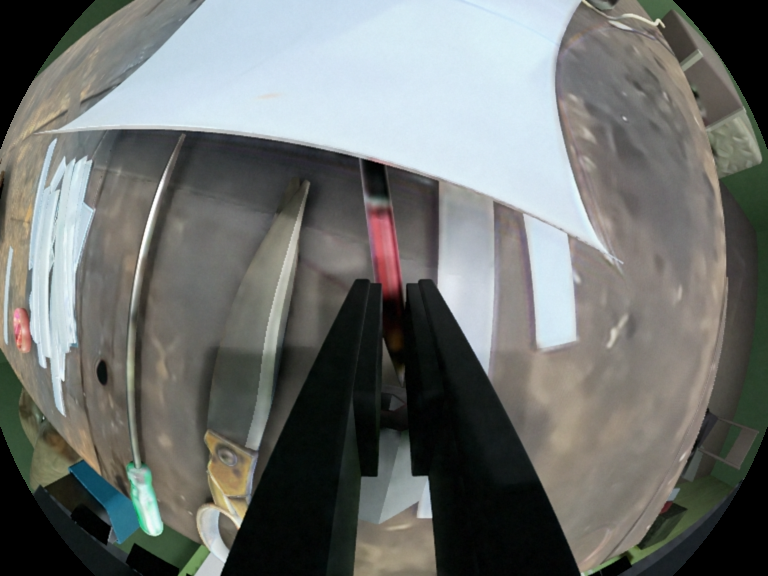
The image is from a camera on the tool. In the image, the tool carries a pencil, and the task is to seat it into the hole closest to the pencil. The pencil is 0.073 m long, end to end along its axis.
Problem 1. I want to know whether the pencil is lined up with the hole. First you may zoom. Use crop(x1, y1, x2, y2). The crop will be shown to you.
crop(320, 280, 490, 450)
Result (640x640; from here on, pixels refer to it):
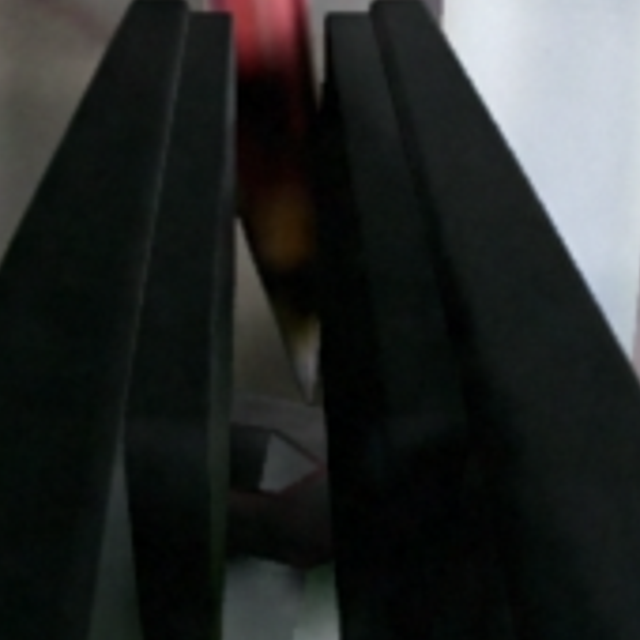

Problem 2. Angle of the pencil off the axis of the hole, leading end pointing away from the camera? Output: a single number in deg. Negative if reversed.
6

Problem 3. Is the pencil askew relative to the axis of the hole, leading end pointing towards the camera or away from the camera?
Away

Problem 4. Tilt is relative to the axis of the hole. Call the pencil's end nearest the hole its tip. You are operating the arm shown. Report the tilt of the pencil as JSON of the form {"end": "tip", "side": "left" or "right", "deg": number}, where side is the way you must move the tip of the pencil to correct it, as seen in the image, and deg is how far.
{"end": "tip", "side": "left", "deg": 17}

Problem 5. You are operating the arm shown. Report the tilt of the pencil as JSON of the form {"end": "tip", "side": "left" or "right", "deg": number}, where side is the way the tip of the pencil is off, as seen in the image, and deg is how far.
{"end": "tip", "side": "right", "deg": 17}

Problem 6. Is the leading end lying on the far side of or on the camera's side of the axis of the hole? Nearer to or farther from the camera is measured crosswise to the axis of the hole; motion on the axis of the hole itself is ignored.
Far side

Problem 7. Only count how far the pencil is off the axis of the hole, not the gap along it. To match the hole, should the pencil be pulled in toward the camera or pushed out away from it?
Pulled in

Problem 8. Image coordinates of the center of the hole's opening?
(228, 453)

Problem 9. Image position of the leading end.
(307, 401)

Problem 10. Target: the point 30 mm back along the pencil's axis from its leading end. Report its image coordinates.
(258, 5)

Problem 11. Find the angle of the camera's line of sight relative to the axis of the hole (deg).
69°

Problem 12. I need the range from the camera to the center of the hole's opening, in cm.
7.3 cm

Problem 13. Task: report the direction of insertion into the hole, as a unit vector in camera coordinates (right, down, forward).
[-0.18, 0.98, -0.02]

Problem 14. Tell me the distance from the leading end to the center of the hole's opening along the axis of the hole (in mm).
1.6 mm

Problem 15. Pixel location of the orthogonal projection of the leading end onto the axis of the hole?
(233, 431)

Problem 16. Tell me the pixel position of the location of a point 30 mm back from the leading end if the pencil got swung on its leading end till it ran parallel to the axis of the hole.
(382, 9)

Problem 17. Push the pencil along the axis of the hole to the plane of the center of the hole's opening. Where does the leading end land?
(303, 421)
